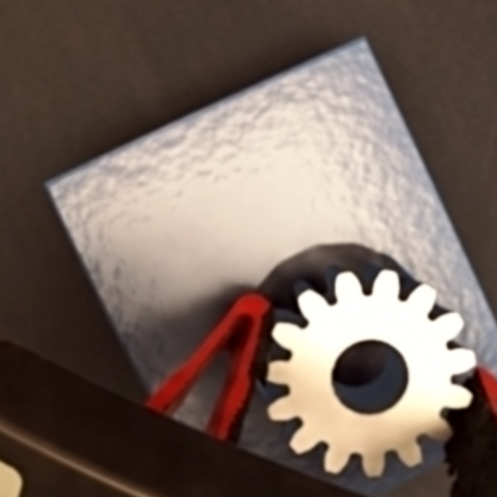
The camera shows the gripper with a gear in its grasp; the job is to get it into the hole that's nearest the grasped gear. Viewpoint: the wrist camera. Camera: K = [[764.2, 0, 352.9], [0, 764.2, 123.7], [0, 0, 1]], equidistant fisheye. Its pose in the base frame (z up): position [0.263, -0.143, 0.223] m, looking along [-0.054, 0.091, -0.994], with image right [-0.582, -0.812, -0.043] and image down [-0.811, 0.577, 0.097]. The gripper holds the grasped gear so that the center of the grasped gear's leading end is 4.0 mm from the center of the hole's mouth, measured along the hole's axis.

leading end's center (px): (354,355)
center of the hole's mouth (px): (338,337)
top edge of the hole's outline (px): (338,241)
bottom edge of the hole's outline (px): (339,428)
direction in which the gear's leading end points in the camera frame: [-0.12, 0.13, 0.98]
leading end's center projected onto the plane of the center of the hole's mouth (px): (351,351)

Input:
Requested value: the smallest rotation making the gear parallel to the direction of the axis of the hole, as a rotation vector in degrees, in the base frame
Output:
[2, -5, -1]

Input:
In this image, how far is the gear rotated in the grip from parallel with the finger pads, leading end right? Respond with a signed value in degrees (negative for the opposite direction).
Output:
0.1

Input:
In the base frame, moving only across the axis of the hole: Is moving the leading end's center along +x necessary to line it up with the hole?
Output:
yes

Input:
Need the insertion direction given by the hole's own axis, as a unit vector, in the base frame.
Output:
[0.00, 0.29, -0.96]

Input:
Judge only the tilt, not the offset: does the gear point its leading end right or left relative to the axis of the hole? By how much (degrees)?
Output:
right, 4.3°

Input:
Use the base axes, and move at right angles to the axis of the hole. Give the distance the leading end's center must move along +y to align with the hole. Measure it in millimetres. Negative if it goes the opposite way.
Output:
0.3

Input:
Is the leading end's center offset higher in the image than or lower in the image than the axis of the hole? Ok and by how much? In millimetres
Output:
lower, 3.5 mm

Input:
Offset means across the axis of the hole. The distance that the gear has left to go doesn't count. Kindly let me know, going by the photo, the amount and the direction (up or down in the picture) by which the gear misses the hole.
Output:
Down, 3.5 mm
